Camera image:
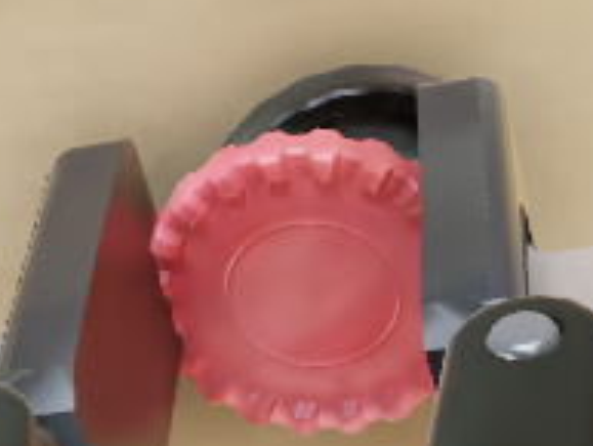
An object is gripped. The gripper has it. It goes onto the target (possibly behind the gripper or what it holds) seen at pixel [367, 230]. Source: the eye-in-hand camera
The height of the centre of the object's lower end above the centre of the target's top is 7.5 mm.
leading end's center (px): (315, 270)
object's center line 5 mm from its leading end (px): (312, 301)
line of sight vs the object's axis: 35 degrees
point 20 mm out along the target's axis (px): (411, 350)
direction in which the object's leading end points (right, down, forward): [0.11, -0.48, 0.87]
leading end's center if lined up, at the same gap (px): (383, 273)
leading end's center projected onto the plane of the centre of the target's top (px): (302, 227)
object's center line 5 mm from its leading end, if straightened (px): (324, 300)
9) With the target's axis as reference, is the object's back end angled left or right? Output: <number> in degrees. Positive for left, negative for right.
13
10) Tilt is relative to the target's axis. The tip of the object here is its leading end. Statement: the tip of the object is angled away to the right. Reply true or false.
true
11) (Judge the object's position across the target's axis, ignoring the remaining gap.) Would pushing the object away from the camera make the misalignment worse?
No
